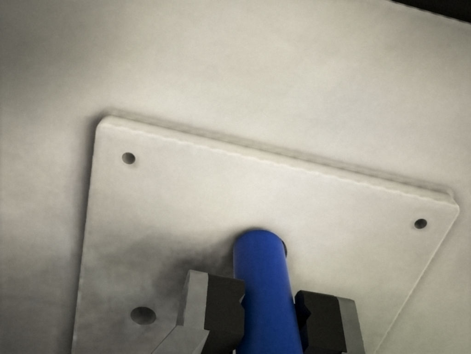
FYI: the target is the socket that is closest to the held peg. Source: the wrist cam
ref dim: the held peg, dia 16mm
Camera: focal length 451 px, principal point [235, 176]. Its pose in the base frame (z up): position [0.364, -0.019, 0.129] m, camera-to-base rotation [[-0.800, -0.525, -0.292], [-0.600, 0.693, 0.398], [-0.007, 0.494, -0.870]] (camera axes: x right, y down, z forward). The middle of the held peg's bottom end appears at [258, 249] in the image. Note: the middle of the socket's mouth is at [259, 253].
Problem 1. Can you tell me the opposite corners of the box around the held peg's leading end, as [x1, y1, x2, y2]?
[233, 228, 283, 269]

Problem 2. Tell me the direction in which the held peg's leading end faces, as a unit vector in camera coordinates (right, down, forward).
[-0.02, -0.49, 0.87]

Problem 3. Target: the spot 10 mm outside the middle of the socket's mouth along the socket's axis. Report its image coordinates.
[261, 274]

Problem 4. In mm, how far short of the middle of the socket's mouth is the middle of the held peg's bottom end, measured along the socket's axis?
2 mm

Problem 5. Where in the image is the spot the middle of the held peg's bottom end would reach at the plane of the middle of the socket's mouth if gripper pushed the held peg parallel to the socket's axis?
[258, 246]

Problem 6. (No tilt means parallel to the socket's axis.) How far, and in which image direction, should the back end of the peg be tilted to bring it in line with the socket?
2° to the left

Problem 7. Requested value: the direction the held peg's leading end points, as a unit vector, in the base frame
[0.02, 0.02, -1.00]

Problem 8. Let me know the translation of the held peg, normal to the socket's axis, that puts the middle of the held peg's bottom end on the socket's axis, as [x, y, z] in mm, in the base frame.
[-2.3, 2.0, 0.0]

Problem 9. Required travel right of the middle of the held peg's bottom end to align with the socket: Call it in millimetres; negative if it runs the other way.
0

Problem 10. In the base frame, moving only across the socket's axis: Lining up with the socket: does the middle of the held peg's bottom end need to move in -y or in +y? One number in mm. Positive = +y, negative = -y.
2

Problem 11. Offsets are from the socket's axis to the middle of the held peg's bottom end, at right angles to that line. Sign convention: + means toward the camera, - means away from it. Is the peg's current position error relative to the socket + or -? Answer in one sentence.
The error is +.

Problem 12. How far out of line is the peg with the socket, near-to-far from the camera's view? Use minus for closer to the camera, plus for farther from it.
-3 mm

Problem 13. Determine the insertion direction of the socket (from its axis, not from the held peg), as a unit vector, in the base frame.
[0.00, 0.00, -1.00]

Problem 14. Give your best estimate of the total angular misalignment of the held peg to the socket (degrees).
2°
